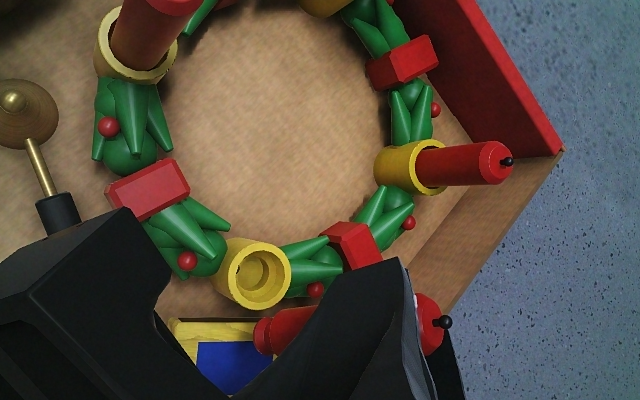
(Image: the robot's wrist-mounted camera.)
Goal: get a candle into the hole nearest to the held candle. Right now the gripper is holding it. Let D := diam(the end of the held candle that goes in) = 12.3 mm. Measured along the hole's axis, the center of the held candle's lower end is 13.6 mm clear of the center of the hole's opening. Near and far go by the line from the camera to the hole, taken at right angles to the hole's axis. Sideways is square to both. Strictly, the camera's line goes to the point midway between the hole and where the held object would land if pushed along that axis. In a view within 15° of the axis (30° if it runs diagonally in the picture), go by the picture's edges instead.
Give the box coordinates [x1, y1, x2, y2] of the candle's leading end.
[251, 317, 277, 355]
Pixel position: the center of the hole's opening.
(260,276)
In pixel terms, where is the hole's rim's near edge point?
(239,264)
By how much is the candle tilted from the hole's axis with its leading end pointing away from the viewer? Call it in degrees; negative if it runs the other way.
-16
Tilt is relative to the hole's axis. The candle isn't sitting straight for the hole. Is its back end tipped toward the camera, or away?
Away
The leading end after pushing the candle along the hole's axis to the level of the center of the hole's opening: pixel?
(250,327)
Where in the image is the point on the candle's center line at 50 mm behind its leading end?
(396,325)
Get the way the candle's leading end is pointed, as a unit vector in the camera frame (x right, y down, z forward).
[-0.78, 0.22, 0.59]
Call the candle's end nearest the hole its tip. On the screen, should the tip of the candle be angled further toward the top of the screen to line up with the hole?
Yes
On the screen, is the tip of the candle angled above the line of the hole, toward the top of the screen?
No
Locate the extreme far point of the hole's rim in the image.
(281,287)
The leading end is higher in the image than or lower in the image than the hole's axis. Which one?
Lower
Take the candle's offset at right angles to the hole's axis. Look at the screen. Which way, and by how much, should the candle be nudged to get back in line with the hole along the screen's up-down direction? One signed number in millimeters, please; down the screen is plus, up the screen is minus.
-17.1 mm
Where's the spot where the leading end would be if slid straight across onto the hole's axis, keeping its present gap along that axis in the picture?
(275,282)
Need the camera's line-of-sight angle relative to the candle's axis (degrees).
45°
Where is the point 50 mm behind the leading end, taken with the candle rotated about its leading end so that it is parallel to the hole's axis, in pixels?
(339,386)
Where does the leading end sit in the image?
(264,336)
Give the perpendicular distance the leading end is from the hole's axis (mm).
18.0 mm
